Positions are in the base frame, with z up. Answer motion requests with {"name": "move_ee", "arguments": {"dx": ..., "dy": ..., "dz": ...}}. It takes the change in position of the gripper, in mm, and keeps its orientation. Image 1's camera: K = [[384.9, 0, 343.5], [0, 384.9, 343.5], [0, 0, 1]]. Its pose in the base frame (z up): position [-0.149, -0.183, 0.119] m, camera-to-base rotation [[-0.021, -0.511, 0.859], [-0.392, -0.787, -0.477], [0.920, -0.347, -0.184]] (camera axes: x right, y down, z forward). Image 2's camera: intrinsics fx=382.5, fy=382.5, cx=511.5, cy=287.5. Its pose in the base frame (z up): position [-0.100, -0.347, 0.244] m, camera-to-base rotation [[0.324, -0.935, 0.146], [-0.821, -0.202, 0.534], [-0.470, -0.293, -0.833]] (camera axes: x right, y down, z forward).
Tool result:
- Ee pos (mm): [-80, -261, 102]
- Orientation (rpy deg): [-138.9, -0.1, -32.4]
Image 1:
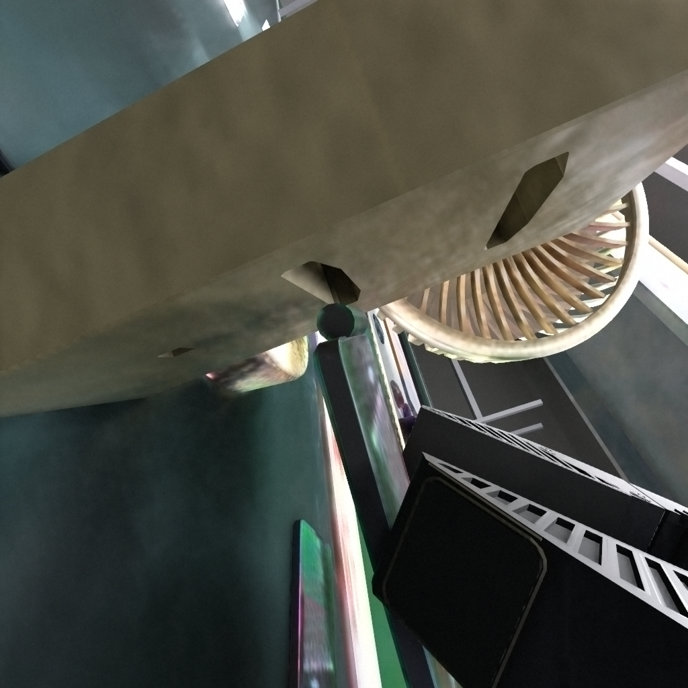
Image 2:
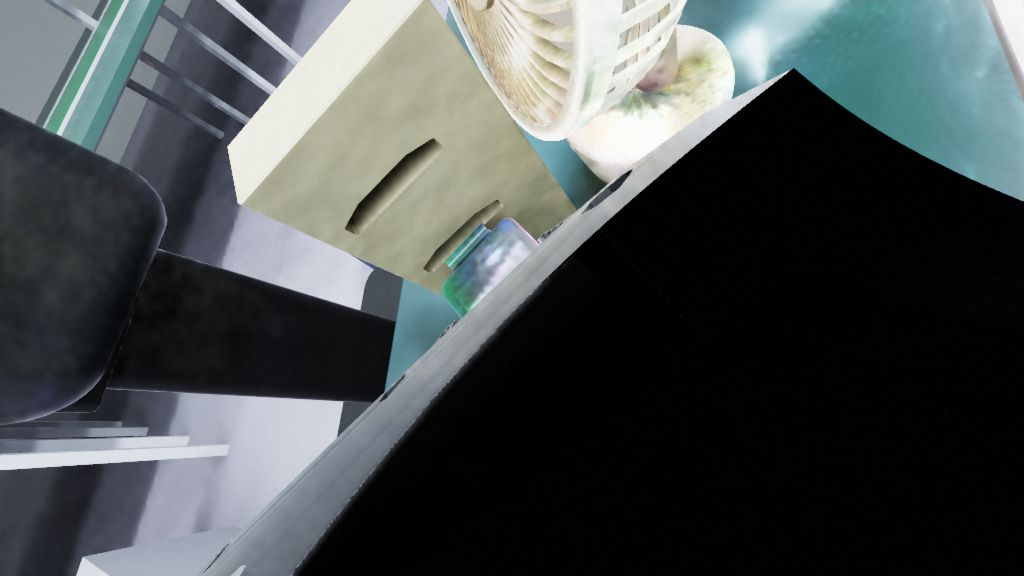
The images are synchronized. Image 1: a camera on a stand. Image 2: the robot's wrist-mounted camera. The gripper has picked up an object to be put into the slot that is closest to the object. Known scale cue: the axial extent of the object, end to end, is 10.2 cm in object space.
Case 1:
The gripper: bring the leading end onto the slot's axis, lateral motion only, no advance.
{"name": "move_ee", "arguments": {"dx": 0, "dy": 0, "dz": 0}}
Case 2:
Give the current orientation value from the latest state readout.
[-138.9, -0.1, -32.4]
